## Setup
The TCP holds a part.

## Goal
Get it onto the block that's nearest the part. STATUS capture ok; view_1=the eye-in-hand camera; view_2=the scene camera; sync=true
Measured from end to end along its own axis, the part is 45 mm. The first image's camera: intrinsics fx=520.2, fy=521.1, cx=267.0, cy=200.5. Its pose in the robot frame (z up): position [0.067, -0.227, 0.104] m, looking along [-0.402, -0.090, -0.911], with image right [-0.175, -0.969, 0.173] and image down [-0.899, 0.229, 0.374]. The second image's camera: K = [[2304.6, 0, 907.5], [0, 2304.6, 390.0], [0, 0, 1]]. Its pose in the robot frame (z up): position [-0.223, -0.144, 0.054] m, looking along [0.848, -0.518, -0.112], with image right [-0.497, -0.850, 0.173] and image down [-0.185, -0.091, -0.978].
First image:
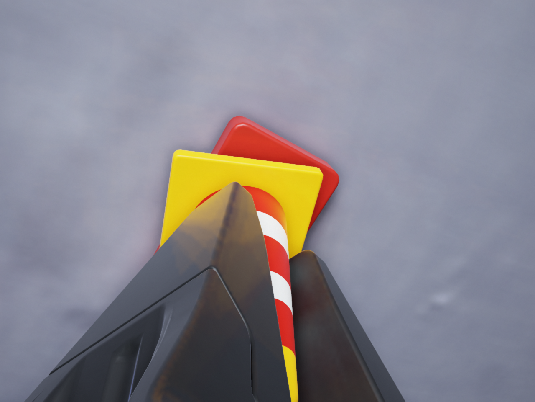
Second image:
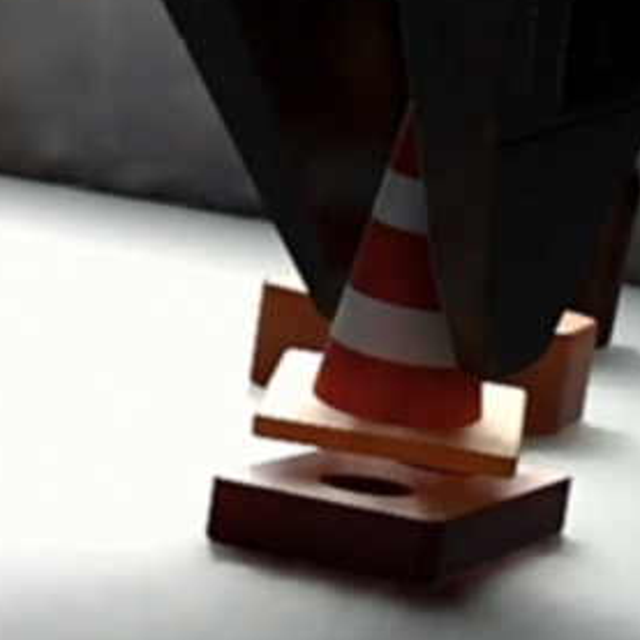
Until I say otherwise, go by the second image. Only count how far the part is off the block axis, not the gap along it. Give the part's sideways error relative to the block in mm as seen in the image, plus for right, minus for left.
-2.0 mm
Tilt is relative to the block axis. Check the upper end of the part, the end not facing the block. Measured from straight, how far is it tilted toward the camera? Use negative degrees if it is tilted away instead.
8°
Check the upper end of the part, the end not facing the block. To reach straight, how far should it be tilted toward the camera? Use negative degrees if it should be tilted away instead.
-8°
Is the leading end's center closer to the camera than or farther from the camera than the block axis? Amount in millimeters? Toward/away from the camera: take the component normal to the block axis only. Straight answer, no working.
Farther, 5.2 mm
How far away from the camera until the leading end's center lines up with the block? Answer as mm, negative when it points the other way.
-5.2
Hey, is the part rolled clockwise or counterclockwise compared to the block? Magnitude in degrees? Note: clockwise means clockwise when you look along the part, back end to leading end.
Counterclockwise, 19°
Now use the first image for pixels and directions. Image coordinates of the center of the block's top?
(239, 236)
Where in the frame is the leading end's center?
(236, 222)
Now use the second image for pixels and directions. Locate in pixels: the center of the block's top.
(404, 474)
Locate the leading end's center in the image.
(394, 423)
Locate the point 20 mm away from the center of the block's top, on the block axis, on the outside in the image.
(432, 295)
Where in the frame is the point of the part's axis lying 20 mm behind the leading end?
(423, 251)
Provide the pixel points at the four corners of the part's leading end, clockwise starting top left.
(283, 369), (523, 410), (515, 482), (248, 437)
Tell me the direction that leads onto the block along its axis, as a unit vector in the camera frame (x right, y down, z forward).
[-0.17, 0.98, 0.11]
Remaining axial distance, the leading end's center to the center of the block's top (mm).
4.6 mm
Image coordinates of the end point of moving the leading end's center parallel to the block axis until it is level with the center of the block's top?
(388, 463)
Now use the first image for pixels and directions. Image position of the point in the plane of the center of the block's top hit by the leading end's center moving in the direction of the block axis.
(233, 213)
